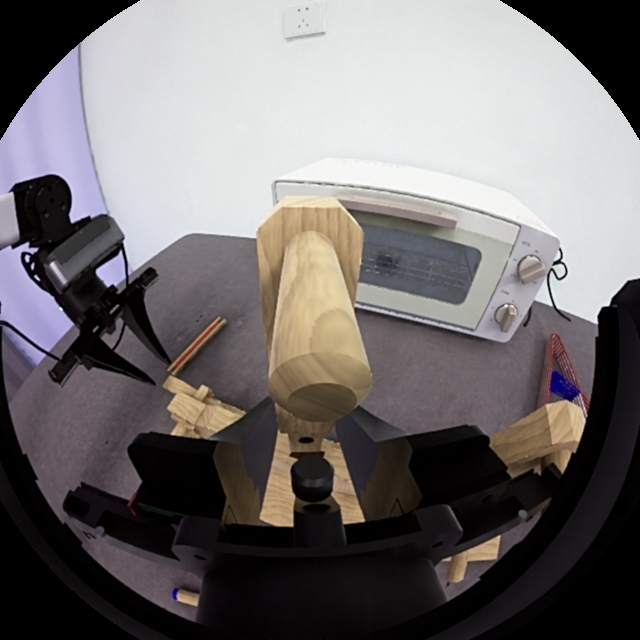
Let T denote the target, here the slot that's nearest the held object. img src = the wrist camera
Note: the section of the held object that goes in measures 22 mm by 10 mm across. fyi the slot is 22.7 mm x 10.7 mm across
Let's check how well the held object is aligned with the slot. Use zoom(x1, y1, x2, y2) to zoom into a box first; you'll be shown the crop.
zoom(260, 380, 370, 490)
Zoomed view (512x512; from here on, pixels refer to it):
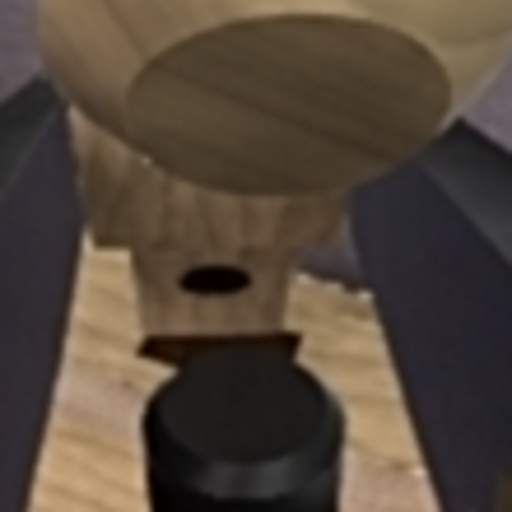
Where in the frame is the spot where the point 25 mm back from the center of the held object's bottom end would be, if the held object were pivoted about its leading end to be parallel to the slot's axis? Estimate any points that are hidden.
(202, 250)
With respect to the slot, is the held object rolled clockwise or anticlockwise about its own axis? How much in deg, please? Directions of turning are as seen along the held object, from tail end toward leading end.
22° anticlockwise
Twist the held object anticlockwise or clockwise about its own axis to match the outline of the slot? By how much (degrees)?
22° clockwise
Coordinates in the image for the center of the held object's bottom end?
(213, 306)
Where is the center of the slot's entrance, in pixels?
(219, 345)
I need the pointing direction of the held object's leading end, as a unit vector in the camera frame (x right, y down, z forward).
[-0.05, 0.80, 0.60]
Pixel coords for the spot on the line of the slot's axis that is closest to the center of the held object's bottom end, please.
(214, 323)
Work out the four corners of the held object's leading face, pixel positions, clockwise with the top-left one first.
(139, 278), (285, 275), (290, 334), (139, 337)
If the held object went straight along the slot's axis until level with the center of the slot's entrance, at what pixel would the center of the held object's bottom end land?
(218, 329)
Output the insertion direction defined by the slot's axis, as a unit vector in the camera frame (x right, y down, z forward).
[0.01, 0.72, 0.69]
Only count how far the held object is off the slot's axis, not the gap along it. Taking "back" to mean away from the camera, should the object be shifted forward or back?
forward
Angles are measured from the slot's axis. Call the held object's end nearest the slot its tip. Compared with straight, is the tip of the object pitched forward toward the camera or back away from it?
The tip is pitched forward toward the camera.
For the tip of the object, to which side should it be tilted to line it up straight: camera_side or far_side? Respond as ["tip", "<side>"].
["tip", "far_side"]
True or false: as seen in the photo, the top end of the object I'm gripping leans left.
False
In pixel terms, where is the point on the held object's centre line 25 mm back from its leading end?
(214, 229)
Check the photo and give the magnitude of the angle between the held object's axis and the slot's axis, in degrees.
8
